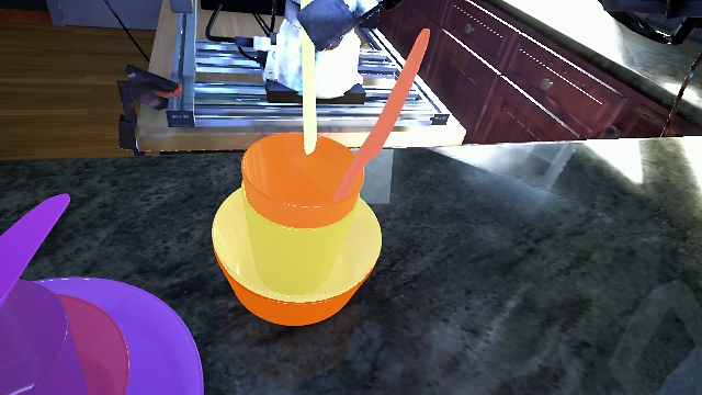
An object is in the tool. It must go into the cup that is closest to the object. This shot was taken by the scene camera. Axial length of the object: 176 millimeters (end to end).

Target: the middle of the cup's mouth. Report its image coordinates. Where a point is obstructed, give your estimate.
[304, 165]

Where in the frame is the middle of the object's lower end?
[309, 153]

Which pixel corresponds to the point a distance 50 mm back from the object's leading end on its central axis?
[306, 70]

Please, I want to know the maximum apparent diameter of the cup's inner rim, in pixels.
117 px

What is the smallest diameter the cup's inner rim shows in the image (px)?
69 px

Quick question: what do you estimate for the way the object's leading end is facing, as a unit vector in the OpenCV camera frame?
[-0.02, 0.87, 0.50]

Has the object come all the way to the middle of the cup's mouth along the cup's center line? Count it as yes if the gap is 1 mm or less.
no

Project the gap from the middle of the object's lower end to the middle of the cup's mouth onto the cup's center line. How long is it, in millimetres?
7 mm

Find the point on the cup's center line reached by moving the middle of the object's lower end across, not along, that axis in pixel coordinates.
[305, 156]

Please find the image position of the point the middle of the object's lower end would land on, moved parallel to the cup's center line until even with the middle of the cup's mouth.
[308, 162]

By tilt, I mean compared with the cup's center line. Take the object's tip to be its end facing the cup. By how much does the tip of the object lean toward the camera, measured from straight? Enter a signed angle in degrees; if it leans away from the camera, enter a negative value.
11°

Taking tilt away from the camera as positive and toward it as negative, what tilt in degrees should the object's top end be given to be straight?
-11°

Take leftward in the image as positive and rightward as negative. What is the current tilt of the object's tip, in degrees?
-8°

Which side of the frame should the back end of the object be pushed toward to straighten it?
Right

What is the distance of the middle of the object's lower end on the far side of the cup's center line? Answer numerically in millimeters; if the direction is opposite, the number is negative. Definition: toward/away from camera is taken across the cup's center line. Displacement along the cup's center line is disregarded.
+4
